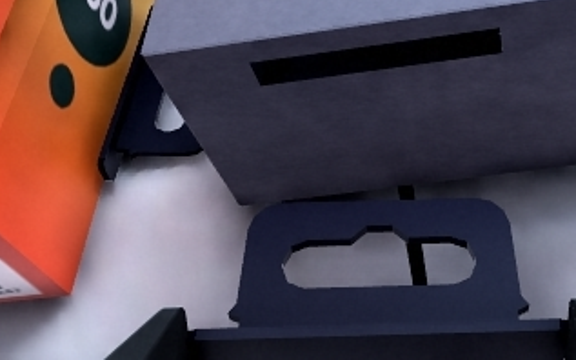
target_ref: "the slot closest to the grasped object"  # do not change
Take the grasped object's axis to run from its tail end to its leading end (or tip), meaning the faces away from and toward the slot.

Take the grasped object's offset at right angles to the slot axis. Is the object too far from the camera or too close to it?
Too far from the camera, by 3 mm.
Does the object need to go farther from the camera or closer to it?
Closer to the camera, by 3 mm.
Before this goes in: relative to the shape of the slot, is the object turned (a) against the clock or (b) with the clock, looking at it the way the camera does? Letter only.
b
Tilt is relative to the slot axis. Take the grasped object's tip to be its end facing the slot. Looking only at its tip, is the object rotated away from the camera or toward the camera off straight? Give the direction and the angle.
Away from the camera, 7°
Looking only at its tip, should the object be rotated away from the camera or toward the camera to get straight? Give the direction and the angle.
Toward the camera, 7°
